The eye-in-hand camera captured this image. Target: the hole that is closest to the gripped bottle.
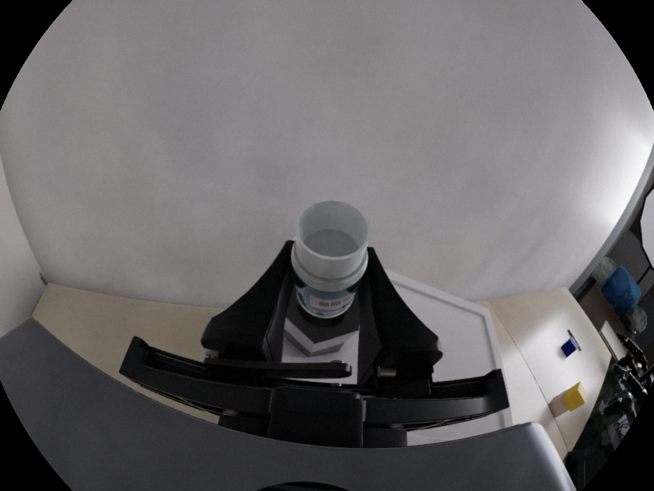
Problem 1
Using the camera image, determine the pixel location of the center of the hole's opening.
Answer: (324, 299)

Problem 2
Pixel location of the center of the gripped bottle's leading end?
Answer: (325, 291)

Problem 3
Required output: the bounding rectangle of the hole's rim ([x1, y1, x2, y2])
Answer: [296, 274, 352, 327]

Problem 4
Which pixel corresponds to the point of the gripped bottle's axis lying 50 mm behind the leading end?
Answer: (330, 250)

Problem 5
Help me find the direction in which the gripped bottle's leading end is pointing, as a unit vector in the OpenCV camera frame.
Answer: [-0.05, 0.54, 0.84]

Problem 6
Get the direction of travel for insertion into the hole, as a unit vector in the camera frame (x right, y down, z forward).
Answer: [-0.11, 0.52, 0.85]

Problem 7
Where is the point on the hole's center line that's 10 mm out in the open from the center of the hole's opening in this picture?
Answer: (325, 295)

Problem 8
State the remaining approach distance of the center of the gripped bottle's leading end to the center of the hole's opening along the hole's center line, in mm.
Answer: 22.9 mm

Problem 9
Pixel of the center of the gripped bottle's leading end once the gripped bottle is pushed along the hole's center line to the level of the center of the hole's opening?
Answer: (322, 302)

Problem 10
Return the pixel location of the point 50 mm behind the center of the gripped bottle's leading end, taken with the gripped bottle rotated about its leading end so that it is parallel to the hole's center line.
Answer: (336, 253)

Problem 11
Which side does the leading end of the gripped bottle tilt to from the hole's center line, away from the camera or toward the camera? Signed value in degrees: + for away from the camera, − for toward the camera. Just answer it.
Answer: -1

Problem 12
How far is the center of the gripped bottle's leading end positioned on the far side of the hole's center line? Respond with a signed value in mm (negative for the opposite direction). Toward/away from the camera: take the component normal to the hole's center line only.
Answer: -2.6

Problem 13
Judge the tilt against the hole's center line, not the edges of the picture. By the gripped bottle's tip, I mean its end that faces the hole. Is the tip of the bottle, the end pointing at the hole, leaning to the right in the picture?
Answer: Yes
